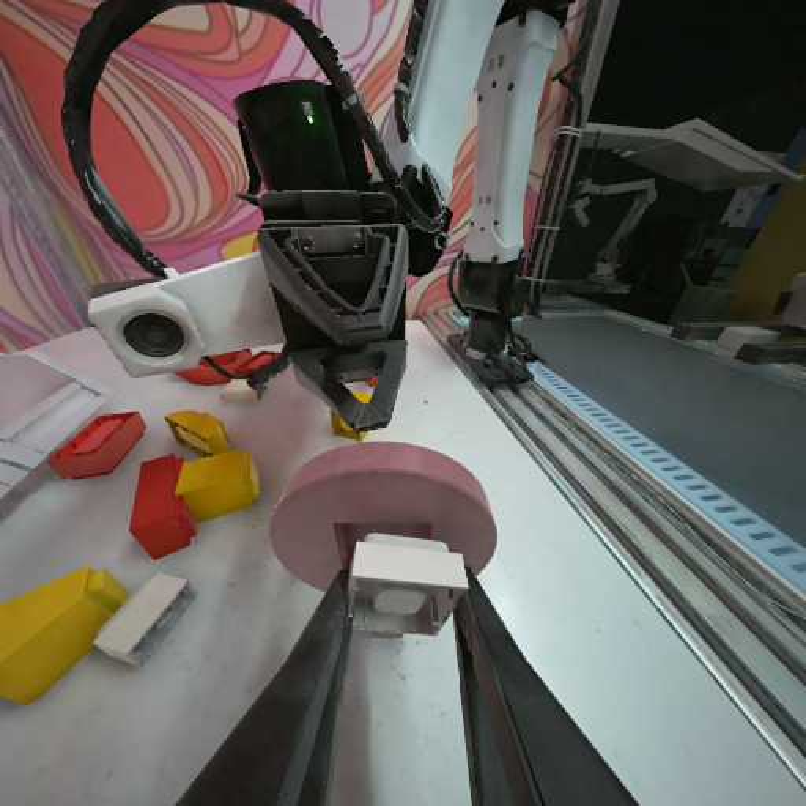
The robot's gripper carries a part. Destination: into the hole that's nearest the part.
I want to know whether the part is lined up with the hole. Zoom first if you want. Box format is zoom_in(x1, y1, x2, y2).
zoom_in(260, 420, 540, 700)
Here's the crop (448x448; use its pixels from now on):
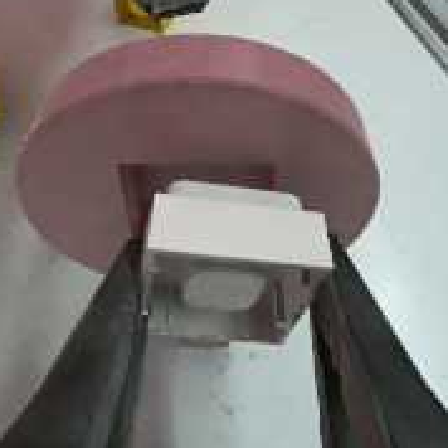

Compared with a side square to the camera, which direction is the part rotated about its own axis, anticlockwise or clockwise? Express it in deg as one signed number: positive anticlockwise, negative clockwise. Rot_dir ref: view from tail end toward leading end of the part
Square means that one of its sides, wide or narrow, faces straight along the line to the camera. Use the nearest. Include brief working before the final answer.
Across its leading end, its midline runs from [158, 216] to [285, 231]
Square to the camera, that would run from [158, 224] to [287, 223]
So it's rolled about 12° clockwise
=> -12

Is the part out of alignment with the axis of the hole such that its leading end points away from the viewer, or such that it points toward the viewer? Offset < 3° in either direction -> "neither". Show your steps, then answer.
If it were straight, the part would be seen about 61° from end-on
It's seen about 61° from end-on
Its tail end leans 61 - 61 = 0°
=> neither

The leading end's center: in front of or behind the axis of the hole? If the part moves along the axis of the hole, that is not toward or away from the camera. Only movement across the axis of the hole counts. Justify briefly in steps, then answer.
Leading end at [223, 224], hole at [198, 208]
Gap along the axis ≈ 5.7 mm
Pushed straight in, it lands at [223, 197]
Its miss has a component of 11.7 px toward the viewer
Scale that way ≈ 2.58 px/mm
Offset = 11.7 / 2.58 = 4.5 mm
=> In front

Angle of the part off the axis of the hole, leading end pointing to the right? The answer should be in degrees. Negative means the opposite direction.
0

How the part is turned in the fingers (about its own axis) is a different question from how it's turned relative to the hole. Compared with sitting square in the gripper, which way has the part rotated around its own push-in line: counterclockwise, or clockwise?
It has rotated clockwise, by 12 degrees.

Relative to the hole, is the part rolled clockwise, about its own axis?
Yes

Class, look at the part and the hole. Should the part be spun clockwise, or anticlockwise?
anticlockwise

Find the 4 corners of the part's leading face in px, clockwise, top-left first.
[168, 176], [304, 194], [268, 263], [150, 250]

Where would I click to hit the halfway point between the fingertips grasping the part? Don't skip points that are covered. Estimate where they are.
[223, 257]

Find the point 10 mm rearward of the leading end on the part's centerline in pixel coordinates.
[222, 277]

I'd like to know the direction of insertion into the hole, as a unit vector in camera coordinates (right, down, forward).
[0.00, -0.53, 0.85]

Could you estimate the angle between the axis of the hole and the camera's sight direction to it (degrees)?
60°
